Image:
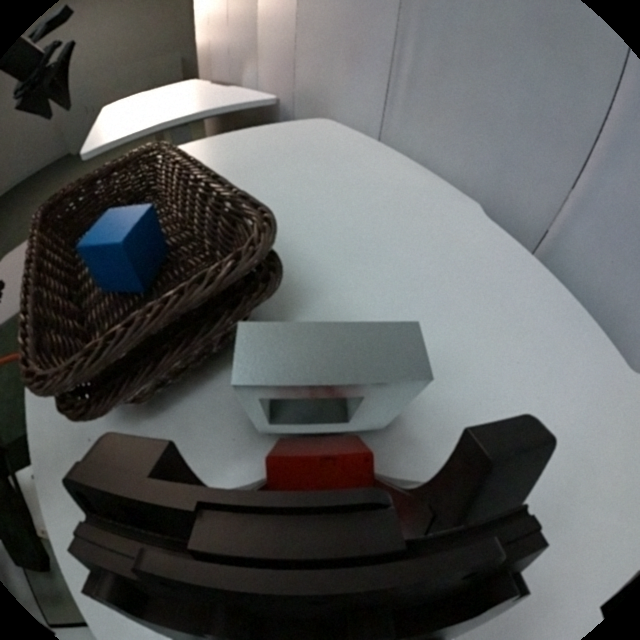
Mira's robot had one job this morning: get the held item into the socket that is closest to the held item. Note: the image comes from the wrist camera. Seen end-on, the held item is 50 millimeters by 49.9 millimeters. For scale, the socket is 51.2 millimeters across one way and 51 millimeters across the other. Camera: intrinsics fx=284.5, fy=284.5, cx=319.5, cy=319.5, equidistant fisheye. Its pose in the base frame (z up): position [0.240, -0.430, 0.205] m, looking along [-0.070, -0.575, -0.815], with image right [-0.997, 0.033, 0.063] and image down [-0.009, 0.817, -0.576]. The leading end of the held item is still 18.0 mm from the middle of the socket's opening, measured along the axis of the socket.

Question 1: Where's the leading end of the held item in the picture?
[318, 444]

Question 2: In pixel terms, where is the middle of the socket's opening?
[310, 413]

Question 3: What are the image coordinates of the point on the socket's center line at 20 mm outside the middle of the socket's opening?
[311, 448]

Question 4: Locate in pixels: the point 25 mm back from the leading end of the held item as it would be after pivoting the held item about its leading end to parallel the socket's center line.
[321, 490]

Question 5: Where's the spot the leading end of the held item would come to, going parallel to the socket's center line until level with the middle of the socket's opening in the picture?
[317, 413]

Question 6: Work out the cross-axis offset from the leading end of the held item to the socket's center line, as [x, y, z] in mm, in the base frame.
[3.9, 0.1, 0.5]

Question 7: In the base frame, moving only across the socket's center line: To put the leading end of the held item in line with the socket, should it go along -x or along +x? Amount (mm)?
+x, 3.9 mm

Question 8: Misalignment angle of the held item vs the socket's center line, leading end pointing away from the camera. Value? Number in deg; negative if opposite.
-22

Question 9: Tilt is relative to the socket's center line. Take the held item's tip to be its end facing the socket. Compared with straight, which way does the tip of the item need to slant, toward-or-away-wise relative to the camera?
Away from the camera

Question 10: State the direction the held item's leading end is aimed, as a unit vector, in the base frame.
[0.04, -0.93, 0.37]
